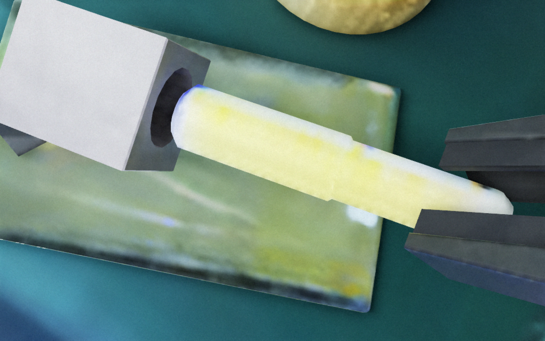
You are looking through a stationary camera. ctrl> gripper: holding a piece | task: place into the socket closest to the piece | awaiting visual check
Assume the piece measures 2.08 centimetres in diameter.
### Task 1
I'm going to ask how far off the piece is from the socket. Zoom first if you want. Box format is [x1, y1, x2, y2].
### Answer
[150, 0, 450, 300]
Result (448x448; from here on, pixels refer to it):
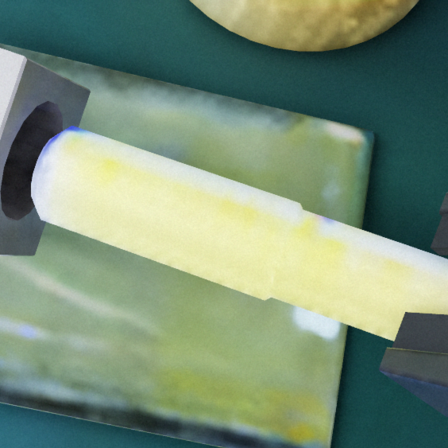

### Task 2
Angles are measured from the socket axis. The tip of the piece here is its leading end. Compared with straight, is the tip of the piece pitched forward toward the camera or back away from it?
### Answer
The tip is pitched forward toward the camera.

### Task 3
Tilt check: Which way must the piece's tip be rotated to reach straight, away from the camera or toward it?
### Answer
The tip must be rotated 3° away from the camera.

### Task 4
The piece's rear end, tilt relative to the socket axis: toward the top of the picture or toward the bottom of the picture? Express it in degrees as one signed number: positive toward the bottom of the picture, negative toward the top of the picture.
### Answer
-1

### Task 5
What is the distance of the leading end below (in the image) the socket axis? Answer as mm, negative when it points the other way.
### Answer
0.5

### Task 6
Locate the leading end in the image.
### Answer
(46, 169)

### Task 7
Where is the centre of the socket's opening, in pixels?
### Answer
(33, 161)

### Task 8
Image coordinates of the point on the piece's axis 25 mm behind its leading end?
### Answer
(155, 207)

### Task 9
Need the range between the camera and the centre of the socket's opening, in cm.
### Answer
21.9 cm

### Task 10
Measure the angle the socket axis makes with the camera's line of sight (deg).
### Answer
68

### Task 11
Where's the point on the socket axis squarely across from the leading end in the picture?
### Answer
(47, 166)

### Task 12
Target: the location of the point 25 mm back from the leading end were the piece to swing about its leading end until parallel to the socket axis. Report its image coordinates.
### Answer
(153, 207)

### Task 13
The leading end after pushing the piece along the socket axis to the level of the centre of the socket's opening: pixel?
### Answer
(32, 163)
